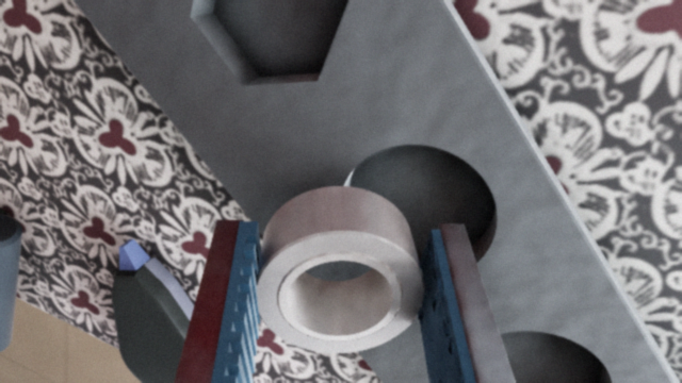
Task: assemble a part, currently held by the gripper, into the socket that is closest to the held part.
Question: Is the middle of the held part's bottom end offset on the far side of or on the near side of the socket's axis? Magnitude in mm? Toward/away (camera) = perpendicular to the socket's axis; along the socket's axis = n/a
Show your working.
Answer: Leading end at (337, 247), socket at (414, 218)
Gap along the axis ≈ 13.9 mm
Pushed straight in, it lands at (350, 222)
Its miss has a component of 27.3 px to the far side
Scale that way ≈ 2.97 px/mm
Offset = 27.3 / 2.97 = 9.2 mm
Answer: Far side, 9.2 mm

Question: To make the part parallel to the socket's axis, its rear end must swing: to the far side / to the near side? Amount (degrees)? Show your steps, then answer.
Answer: Leading end at (337, 247)
10 mm back along its center line: (338, 274)
If it were straight, that would be at (326, 270)
The difference has a component of 0.4 px to the far side
At about 3.13 px/mm, that's 0.4 / 3.13 = 0.1 mm
Its rear end leans asin(0.1 / 10) = 1° that way, so its leading end points to the near side
Answer: Near side, 1 degree

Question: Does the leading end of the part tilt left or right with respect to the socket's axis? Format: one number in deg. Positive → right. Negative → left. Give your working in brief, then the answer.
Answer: Leading end at (337, 247)
10 mm back along its center line: (338, 274)
If it were straight, that would be at (326, 270)
The difference has a component of 13.2 px right
At about 4.04 px/mm, that's 13.2 / 4.04 = 3.3 mm
Its rear end leans asin(3.3 / 10) = 19° that way, so its leading end points left
Answer: -19

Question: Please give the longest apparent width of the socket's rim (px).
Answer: 159 px

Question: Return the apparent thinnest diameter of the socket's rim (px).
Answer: 135 px

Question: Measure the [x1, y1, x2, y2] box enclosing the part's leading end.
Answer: [263, 185, 411, 300]

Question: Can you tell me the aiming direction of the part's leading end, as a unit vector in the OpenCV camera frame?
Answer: [-0.04, -0.54, 0.84]

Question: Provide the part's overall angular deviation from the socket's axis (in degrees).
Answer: 19 degrees
